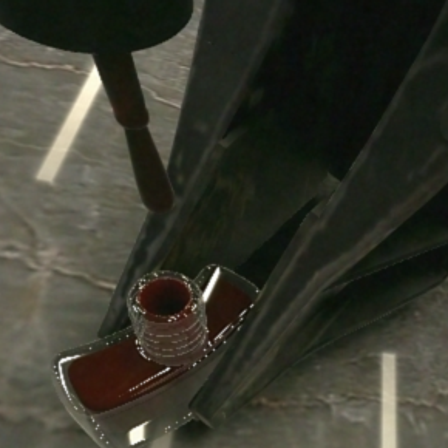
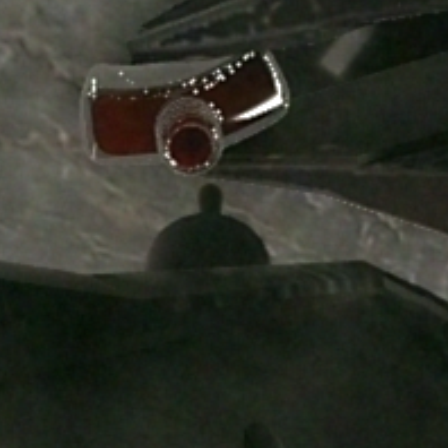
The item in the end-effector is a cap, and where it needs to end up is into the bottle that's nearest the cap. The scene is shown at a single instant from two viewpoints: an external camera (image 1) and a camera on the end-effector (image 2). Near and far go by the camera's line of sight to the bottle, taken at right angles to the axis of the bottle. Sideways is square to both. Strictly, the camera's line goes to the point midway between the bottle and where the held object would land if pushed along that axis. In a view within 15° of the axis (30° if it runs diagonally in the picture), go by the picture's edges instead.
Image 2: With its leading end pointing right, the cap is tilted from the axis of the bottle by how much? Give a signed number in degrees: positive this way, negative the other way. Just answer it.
5

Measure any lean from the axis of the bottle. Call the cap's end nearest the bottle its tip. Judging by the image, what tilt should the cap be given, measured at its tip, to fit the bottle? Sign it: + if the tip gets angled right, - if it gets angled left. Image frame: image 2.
-5°

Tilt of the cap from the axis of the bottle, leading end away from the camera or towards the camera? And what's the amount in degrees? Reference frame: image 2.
away, 1 deg

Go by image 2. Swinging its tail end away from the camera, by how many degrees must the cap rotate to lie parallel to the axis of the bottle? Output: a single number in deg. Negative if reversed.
1

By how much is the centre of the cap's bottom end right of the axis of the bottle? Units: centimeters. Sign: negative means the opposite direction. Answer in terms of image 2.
0.2
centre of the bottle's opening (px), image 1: (165, 296)
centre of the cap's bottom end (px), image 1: (160, 205)
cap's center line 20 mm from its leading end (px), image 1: (110, 54)
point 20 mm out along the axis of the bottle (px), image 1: (147, 214)
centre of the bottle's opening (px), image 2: (190, 147)
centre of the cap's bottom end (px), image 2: (210, 192)
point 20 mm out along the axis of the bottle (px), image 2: (198, 190)
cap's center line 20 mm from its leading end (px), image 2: (207, 252)
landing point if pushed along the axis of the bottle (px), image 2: (200, 146)
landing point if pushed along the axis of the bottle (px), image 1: (175, 292)
